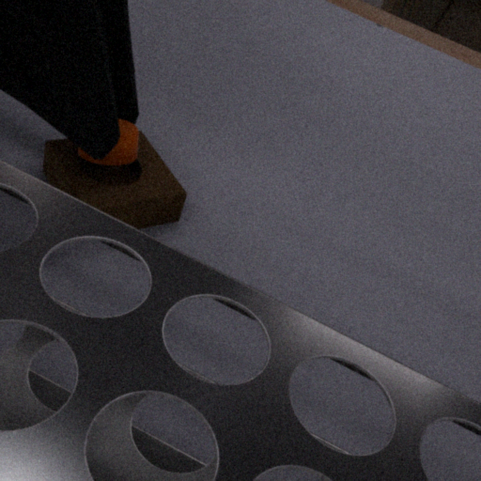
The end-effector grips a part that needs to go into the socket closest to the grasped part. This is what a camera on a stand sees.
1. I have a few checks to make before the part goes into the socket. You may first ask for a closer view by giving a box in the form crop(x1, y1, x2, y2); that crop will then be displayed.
crop(30, 100, 160, 230)
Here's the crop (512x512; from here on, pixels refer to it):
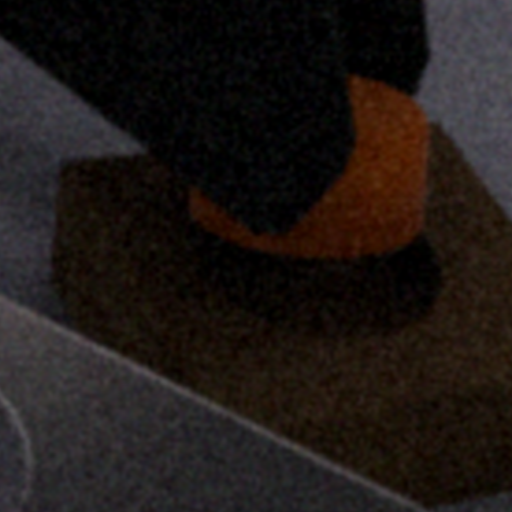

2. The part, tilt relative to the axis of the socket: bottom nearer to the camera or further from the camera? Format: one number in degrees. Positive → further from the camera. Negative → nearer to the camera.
-15
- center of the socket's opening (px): (319, 258)
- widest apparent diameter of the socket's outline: 252 px
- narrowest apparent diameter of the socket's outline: 149 px
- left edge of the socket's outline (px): (194, 232)
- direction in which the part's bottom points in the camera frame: [-0.15, 0.88, 0.46]
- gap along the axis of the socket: 4 mm
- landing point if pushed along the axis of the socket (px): (300, 252)
